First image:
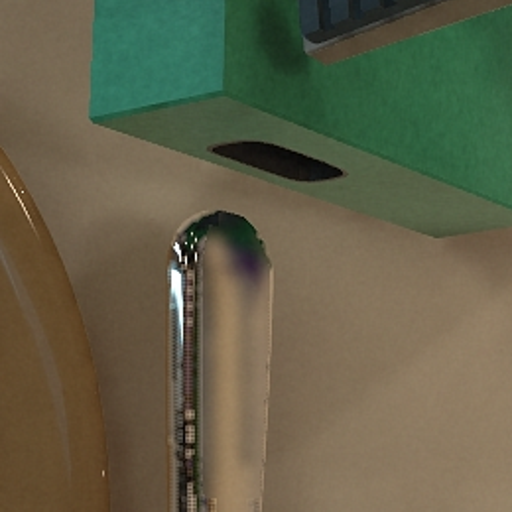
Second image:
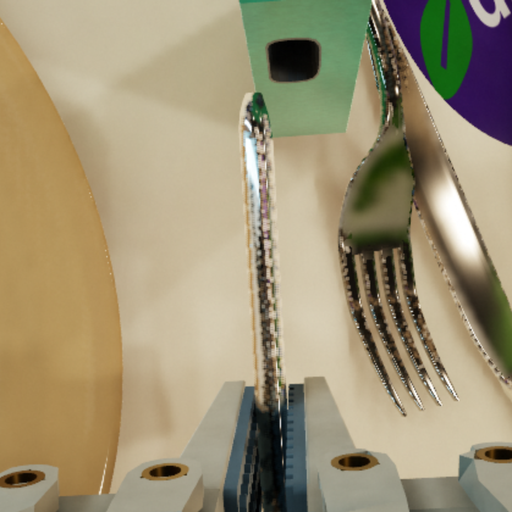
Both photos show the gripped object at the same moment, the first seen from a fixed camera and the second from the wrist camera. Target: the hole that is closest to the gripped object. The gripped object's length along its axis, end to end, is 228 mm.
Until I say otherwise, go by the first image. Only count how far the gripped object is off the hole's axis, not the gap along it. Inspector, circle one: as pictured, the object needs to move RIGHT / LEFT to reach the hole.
Right

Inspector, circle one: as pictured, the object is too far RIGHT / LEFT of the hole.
Left

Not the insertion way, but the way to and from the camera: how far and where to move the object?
2.6 mm closer to the camera

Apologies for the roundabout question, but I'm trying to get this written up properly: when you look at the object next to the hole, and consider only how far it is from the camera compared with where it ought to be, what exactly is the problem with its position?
It's too far from the camera

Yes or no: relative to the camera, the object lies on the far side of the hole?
Yes
